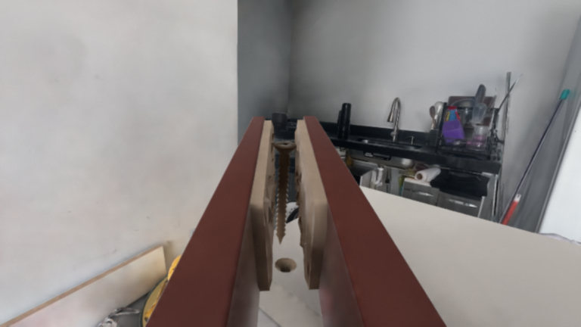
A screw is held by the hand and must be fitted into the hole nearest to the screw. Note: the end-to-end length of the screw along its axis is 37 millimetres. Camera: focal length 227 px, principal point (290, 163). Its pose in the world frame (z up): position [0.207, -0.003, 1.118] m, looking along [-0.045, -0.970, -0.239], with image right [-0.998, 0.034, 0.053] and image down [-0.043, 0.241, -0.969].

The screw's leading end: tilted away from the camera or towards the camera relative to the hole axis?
away
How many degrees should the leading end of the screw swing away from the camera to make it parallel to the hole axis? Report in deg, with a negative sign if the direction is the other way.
-6
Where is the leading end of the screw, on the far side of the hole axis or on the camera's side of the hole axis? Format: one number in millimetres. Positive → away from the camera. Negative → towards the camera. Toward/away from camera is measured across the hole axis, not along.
1.7
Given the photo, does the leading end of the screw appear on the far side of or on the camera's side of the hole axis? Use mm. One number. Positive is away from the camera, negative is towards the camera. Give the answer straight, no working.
1.7
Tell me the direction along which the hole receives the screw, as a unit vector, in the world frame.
[0.00, 0.00, -1.00]
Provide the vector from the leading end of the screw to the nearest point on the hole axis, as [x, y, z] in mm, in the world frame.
[-2.3, 1.8, 0.0]
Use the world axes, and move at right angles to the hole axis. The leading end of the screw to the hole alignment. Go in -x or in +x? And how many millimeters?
2.3 mm -x
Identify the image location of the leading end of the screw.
(280, 245)
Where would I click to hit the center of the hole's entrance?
(285, 264)
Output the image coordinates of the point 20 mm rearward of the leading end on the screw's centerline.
(282, 194)
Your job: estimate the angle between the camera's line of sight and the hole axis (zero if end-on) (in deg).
52
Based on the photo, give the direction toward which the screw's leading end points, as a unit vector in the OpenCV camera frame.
[-0.06, 0.94, 0.33]
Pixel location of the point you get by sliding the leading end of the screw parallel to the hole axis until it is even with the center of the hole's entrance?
(279, 261)
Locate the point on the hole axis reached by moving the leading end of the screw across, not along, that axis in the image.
(286, 248)
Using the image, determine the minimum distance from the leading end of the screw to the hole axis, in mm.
2.9
